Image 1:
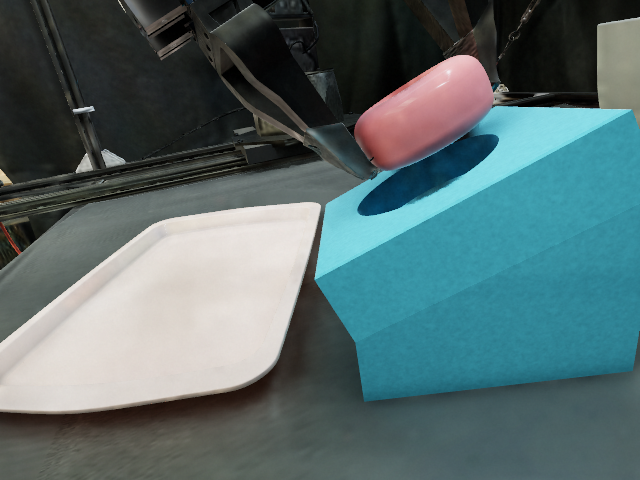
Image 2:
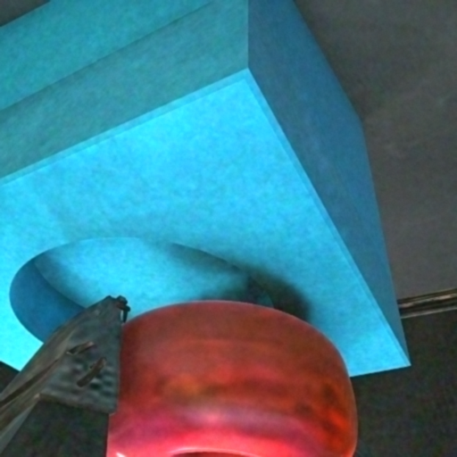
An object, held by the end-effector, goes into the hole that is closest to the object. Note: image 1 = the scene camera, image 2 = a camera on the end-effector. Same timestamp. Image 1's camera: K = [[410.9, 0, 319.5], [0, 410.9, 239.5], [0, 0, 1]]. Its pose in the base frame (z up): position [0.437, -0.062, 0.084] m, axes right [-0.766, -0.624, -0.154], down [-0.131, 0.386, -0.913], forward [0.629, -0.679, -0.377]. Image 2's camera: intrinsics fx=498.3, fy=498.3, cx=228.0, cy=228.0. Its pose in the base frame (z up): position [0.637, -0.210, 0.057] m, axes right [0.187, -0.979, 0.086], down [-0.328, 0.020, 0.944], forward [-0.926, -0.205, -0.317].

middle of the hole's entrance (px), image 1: (422, 174)
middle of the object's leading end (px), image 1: (434, 141)
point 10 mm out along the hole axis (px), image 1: (411, 153)
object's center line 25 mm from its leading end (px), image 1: (406, 90)
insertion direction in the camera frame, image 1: [0.52, 0.82, 0.25]
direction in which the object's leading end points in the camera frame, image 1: [0.54, 0.81, 0.24]
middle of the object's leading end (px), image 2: (221, 355)
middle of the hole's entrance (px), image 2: (145, 319)
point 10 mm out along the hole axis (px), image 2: (139, 358)
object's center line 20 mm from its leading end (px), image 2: (216, 442)
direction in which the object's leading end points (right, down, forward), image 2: [0.04, -0.74, 0.67]
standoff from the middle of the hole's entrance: 6.9 mm
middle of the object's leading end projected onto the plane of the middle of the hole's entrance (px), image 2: (222, 329)
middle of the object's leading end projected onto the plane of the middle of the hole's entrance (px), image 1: (441, 154)
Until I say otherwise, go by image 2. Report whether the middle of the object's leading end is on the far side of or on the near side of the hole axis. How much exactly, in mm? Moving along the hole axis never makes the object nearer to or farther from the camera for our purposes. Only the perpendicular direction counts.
far side, 1.9 mm
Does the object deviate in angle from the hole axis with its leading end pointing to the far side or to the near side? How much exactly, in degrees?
far side, 1.2°
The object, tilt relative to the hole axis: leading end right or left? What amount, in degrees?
right, 0.9°
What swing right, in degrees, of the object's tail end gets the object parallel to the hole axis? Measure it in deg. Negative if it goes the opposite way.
0.9
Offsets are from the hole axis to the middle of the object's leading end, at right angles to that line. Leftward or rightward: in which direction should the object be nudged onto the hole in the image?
Leftward
